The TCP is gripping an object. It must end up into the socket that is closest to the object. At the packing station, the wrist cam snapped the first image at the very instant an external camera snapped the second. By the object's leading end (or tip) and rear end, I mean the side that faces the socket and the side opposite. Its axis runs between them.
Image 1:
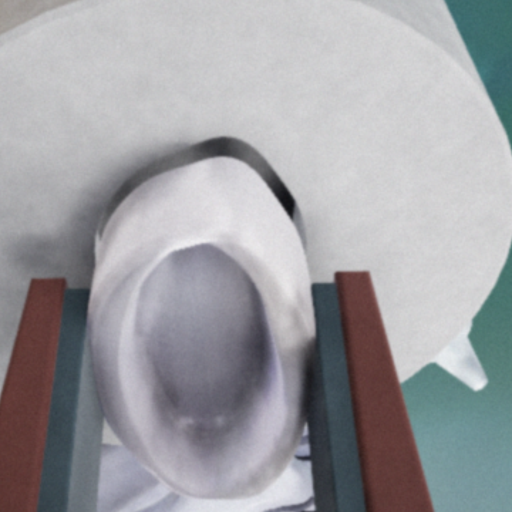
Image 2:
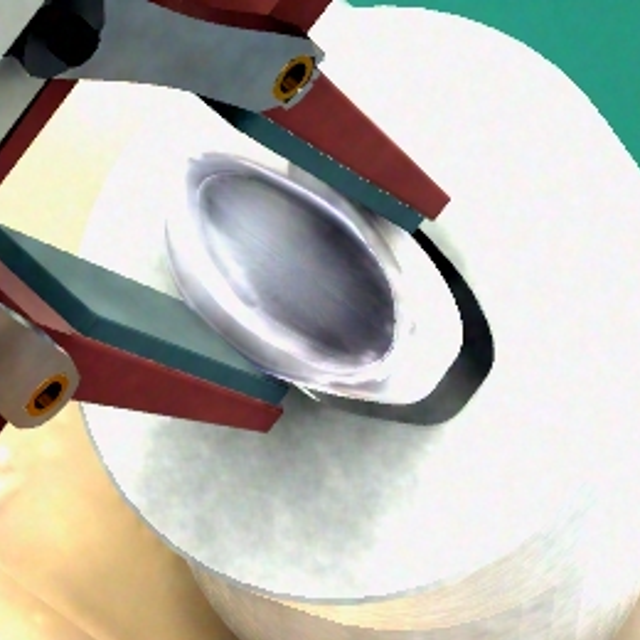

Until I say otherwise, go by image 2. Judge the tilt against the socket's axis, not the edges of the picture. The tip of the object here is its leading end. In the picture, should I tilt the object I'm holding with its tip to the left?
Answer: Yes
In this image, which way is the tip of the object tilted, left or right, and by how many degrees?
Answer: Right, 4.6 degrees
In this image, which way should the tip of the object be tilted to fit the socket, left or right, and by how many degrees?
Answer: Left, 4.6 degrees
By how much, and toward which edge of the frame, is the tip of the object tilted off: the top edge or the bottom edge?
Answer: 2.1° toward the top edge
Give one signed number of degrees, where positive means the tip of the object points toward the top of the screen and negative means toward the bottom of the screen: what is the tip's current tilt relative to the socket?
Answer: 2.1
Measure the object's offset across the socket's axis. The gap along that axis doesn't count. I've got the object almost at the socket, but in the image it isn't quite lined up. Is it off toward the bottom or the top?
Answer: top
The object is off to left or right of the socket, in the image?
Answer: Left
